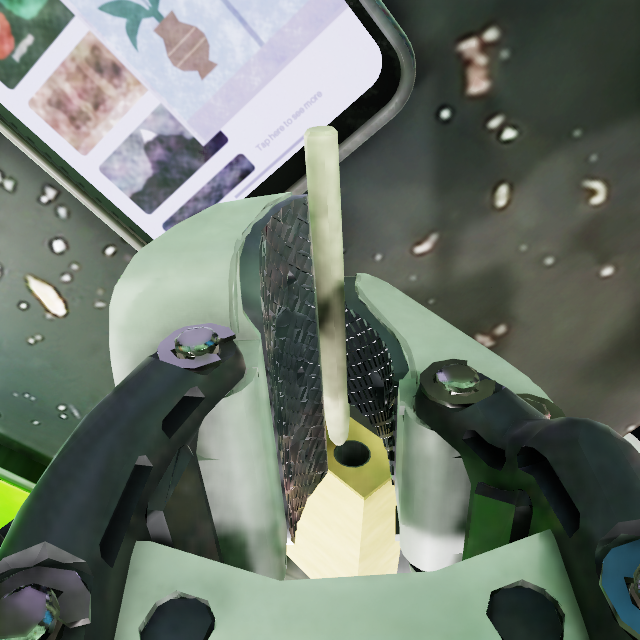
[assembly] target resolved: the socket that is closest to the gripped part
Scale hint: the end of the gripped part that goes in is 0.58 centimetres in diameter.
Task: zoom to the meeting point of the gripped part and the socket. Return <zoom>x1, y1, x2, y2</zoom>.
<zoom>240, 340, 410, 510</zoom>
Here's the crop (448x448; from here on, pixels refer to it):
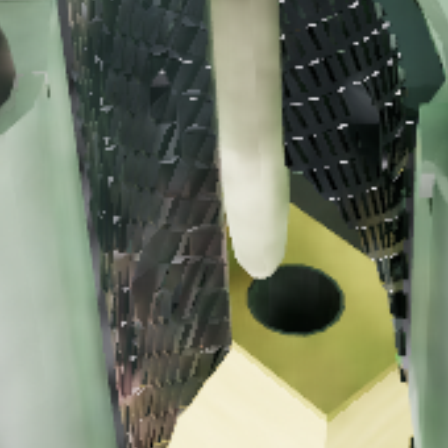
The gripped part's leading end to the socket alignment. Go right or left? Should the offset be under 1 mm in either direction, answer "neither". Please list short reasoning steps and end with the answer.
Leading end at (261, 270), socket at (295, 299)
Gap along the axis ≈ 1.9 mm
Pushed straight in, it lands at (260, 286)
Its miss has a component of 35.7 px left
Scale that way ≈ 11.21 px/mm
Offset = 35.7 / 11.21 = 3.2 mm
Answer: right
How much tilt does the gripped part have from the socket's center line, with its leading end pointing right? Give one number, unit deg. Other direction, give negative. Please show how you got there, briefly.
Leading end at (261, 270)
20 mm back along its center line: (249, 87)
If it were straight, that would be at (269, 93)
The difference has a component of 20.6 px left
At about 12.14 px/mm, that's 20.6 / 12.14 = 1.7 mm
Its back end leans asin(1.7 / 20) = 5° that way, so its leading end points right
Answer: 5
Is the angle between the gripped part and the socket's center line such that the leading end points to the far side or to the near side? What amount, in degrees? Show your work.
Leading end at (261, 270)
20 mm back along its center line: (249, 87)
If it were straight, that would be at (269, 93)
The difference has a component of 5.6 px to the far side
At about 7.52 px/mm, that's 5.6 / 7.52 = 0.7 mm
Its back end leans asin(0.7 / 20) = 2° that way, so its leading end points to the near side
Answer: near side, 2°
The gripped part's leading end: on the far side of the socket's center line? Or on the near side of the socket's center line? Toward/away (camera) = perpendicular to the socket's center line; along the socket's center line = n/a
far side
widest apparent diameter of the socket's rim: 91 px
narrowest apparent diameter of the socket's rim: 66 px
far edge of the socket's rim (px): (297, 266)
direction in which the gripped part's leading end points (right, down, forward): [0.06, 0.86, 0.51]
